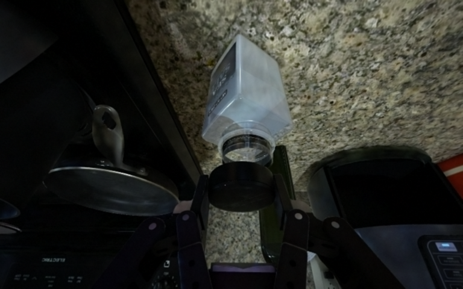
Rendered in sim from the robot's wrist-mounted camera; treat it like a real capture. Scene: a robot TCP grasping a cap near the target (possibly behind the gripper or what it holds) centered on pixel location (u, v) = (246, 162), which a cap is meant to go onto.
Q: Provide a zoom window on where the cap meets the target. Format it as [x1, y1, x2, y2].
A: [190, 110, 300, 220]
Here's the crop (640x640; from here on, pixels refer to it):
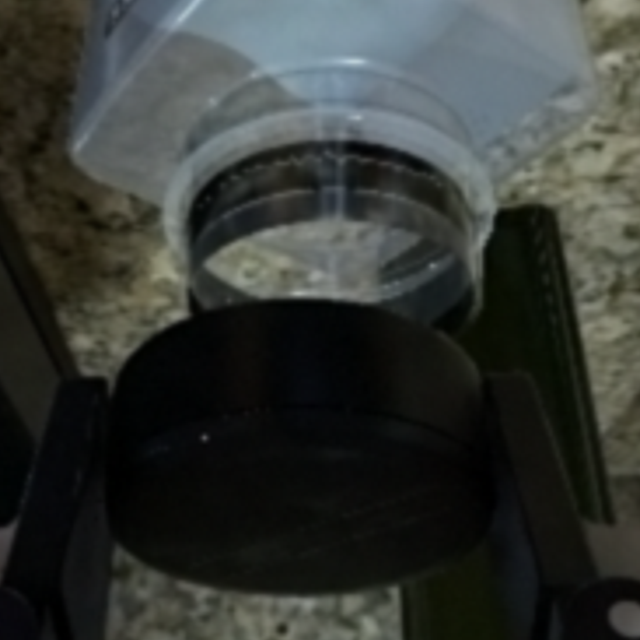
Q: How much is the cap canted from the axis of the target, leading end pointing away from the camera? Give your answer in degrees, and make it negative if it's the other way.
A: 3.7
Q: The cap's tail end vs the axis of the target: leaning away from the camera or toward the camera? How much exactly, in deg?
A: toward, 3.7°
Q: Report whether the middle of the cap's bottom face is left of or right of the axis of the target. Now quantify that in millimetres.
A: left, 5 mm
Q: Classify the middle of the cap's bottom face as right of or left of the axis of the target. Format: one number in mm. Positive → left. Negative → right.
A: 5
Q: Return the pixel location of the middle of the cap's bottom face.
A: (296, 402)
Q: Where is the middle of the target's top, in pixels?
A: (329, 305)
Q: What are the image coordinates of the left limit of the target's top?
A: (177, 307)
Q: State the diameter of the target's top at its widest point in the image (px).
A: 307 px
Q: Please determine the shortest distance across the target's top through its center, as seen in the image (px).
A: 163 px
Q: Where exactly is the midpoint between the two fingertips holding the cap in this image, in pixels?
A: (295, 411)
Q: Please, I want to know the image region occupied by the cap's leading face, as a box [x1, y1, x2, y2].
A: [113, 295, 481, 485]
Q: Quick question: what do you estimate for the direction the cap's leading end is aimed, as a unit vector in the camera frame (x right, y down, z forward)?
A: [0.02, -0.76, 0.65]
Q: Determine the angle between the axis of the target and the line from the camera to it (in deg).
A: 58.6°
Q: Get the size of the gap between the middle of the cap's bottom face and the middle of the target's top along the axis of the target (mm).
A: 18 mm
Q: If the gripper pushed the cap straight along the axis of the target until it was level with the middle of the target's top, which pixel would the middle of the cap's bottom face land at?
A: (295, 301)
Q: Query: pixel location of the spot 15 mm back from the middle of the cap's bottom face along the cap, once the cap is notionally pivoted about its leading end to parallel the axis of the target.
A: (297, 500)
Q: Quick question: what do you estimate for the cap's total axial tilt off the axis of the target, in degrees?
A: 3.7°
